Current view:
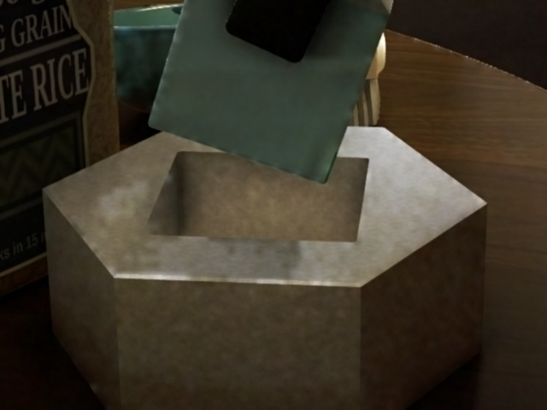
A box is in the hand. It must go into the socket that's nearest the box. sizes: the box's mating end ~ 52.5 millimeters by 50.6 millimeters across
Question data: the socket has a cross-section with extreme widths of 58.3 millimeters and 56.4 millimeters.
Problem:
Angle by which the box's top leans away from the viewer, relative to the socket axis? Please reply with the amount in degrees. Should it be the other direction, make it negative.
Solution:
-8
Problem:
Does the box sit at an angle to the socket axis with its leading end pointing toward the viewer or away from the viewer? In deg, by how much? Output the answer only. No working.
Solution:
8° away
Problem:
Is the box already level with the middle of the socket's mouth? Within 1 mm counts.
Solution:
no
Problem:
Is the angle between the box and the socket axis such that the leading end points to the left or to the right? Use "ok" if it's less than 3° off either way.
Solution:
left
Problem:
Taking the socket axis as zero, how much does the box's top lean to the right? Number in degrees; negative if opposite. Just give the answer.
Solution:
+18
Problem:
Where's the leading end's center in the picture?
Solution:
(249, 115)
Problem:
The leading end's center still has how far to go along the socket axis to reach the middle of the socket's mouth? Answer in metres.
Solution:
0.0171 m
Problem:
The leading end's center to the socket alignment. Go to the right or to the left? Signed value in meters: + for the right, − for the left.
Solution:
+0.0029
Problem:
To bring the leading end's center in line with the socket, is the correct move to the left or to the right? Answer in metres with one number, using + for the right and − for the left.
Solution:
+0.0029
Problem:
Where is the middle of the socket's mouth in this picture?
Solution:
(261, 194)
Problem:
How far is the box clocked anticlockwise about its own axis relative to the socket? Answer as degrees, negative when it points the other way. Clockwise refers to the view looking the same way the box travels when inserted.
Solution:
-1
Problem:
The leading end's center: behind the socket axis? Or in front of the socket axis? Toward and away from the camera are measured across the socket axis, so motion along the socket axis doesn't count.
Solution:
behind
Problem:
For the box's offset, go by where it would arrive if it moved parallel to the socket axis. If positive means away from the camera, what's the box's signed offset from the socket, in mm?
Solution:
+15.8 mm
